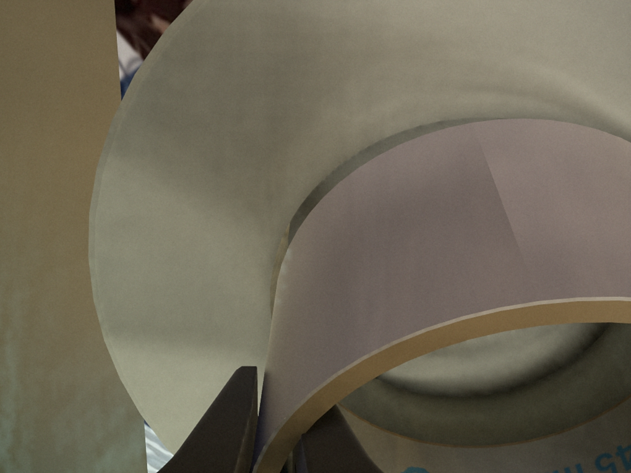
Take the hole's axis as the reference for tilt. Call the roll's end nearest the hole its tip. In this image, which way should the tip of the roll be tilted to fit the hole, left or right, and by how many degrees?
Right, 2 degrees

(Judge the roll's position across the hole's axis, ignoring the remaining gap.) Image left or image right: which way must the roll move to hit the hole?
Image left

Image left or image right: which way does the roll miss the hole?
Image right

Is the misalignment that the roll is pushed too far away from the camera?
No

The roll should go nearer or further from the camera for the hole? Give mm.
Further, 4.8 mm.

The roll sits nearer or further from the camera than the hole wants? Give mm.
Nearer, 4.8 mm.

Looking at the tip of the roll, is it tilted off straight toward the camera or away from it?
Toward

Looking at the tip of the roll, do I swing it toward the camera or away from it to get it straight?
Away

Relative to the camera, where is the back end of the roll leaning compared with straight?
Away from the camera
